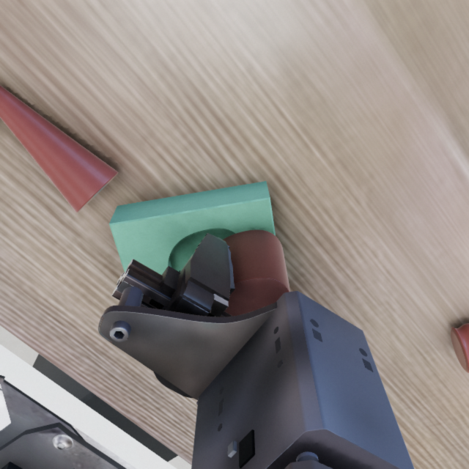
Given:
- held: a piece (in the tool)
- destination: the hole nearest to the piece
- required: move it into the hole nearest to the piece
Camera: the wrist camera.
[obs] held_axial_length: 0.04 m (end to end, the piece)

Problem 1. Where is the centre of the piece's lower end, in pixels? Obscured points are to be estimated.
(245, 267)

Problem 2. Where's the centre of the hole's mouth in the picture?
(207, 268)

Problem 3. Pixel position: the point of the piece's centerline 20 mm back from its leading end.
(248, 292)

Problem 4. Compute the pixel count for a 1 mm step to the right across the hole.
2.2

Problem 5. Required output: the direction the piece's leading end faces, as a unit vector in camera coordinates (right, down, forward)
[-0.02, -0.45, 0.89]

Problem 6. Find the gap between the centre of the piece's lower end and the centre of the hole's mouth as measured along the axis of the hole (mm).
2 mm

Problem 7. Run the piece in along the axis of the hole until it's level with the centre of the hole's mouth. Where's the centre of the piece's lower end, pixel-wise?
(245, 265)

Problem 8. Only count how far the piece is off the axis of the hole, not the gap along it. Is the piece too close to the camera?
Yes.

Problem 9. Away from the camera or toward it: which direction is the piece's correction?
Away from the camera.

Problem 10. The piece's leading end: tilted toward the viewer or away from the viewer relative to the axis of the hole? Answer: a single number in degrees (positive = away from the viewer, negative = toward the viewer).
1

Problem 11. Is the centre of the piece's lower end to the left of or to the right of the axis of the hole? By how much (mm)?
Right, 17 mm

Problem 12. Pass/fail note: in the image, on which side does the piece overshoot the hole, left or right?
Right
